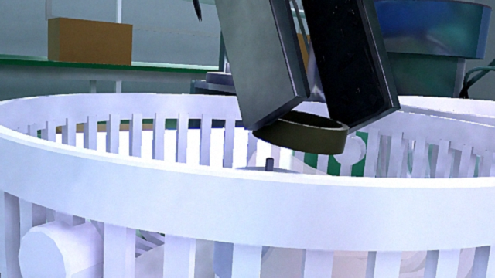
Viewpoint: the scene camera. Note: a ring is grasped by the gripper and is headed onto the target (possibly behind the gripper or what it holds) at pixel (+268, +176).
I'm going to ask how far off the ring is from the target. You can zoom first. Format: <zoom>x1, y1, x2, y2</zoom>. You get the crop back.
<zoom>130, 0, 400, 270</zoom>
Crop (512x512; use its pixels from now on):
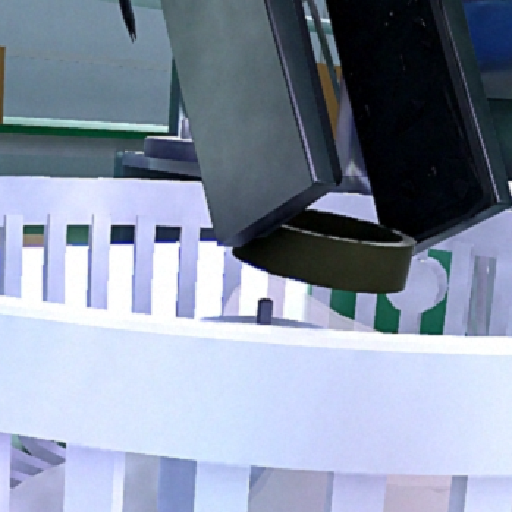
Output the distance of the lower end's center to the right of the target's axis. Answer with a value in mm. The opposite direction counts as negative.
8
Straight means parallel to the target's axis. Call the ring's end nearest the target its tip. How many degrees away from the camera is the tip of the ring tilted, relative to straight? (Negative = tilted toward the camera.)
2°
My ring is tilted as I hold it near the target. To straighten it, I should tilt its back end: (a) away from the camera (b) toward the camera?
a
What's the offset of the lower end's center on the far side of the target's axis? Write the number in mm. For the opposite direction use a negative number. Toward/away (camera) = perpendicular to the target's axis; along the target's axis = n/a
4
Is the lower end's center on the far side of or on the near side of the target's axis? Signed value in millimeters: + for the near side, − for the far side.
-4
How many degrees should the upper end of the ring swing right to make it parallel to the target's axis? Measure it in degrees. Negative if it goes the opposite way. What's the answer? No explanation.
-7
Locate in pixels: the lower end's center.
(318, 267)
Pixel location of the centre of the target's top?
(262, 334)
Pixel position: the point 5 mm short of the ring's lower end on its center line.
(324, 237)
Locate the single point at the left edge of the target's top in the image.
(172, 326)
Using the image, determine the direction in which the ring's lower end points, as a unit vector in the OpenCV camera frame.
[-0.18, 0.96, 0.20]
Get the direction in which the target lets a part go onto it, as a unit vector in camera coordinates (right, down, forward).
[-0.07, 0.99, 0.15]
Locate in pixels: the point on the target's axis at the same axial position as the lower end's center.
(267, 267)
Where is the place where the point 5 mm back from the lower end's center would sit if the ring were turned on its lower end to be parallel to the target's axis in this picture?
(320, 237)
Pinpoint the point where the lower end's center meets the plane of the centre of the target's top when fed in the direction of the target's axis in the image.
(312, 333)
